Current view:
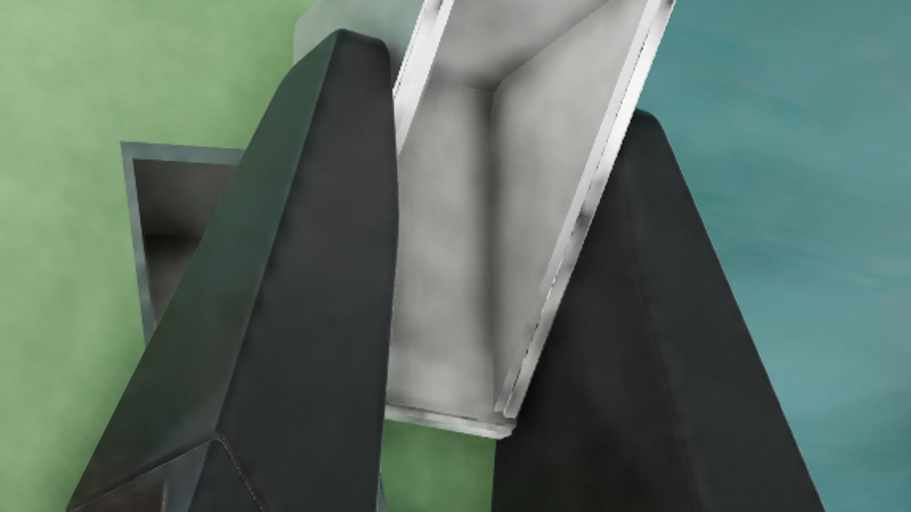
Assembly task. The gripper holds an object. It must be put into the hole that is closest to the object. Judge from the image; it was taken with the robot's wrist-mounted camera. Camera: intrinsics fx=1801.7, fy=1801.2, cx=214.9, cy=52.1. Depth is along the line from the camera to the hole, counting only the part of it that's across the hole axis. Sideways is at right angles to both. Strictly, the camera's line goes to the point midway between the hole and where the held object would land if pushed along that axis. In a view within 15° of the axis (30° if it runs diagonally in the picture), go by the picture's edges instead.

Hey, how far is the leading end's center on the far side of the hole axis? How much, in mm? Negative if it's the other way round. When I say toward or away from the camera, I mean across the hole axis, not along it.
-1.6
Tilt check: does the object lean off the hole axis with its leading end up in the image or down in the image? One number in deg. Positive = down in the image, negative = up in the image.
-3
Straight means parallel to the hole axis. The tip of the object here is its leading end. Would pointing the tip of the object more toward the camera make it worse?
No
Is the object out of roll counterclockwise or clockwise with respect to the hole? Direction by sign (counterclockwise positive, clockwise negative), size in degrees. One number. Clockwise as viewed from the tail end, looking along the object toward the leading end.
-10
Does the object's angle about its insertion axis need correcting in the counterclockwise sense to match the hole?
Yes.
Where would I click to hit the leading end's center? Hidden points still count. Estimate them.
(393, 225)
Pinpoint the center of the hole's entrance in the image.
(250, 324)
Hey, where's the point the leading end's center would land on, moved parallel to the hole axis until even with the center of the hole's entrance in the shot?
(251, 347)
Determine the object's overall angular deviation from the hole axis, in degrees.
6 degrees
